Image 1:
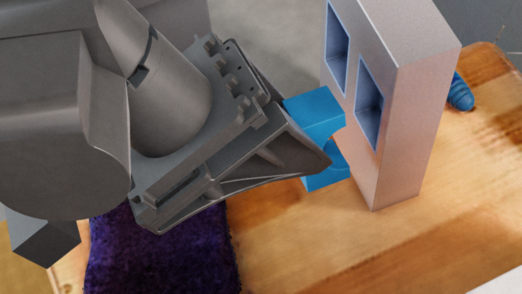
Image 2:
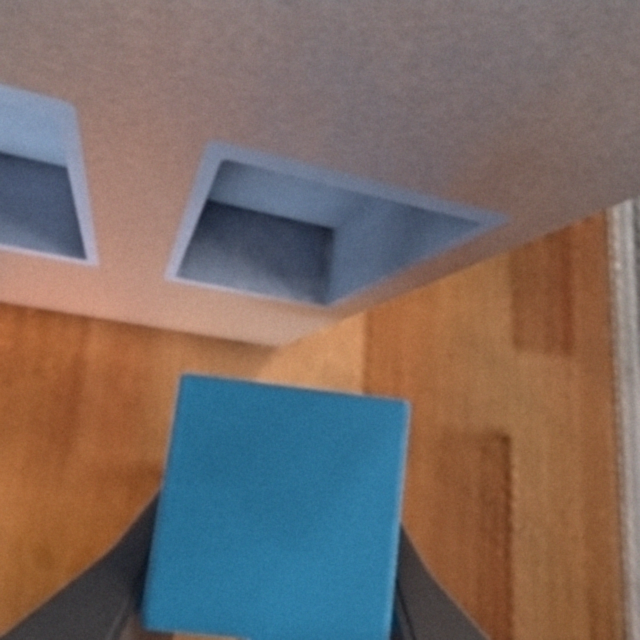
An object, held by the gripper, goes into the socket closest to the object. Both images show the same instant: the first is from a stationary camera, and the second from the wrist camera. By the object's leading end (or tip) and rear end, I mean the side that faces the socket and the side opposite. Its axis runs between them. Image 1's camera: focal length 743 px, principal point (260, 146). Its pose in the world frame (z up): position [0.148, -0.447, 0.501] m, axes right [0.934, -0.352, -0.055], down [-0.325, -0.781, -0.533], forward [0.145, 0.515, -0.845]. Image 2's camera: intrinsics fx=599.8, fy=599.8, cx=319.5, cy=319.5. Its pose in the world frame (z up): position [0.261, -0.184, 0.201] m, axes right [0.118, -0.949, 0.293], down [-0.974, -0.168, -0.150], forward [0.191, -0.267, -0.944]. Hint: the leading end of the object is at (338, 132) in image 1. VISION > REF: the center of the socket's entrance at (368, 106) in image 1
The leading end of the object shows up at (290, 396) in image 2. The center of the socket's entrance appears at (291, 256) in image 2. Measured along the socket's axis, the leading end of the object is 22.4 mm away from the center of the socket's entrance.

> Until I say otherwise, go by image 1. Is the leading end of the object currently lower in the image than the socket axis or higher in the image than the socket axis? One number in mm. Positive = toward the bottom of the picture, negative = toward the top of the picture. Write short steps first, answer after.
Leading end at (338, 132), socket at (368, 106)
Gap along the axis ≈ 22.4 mm
Pushed straight in, it lands at (370, 120)
Its miss has a component of 14.3 px toward the bottom of the picture
Scale that way ≈ 1.55 px/mm
Offset = 14.3 / 1.55 = 9.2 mm
Final answer: 9.2
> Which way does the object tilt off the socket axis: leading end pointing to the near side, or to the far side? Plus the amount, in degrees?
near side, 1°
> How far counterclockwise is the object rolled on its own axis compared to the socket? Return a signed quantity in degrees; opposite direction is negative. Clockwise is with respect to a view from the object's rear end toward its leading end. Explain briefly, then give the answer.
Across its leading end, its midline runs from (329, 117) to (348, 147)
Matched to the socket, that would run from (329, 114) to (348, 150)
So it's rolled about 14° counterclockwise
Final answer: 14
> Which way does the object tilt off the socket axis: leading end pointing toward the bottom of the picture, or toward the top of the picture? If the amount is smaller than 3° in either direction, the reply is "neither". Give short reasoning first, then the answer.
Leading end at (338, 132)
10 mm back along its center line: (324, 137)
If it were straight, that would be at (324, 137)
The difference has a component of 0.1 px toward the bottom of the picture
At about 1.55 px/mm, that's 0.1 / 1.55 = 0.1 mm
Its rear end leans asin(0.1 / 10) = 1° that way, so its leading end points toward the top of the picture
Final answer: neither
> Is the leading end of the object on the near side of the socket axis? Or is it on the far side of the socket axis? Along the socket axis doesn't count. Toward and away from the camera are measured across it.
far side
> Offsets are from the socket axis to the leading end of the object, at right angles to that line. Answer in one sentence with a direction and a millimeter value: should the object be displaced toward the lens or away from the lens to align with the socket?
It should be displaced 5.3 mm toward the lens.
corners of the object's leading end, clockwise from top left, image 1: (326, 84), (345, 113), (351, 177), (332, 148)
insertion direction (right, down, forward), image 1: [0.93, -0.33, 0.14]
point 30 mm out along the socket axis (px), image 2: (267, 439)
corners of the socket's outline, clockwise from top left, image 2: (221, 157), (483, 223), (326, 305), (174, 277)
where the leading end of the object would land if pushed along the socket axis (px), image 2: (306, 275)
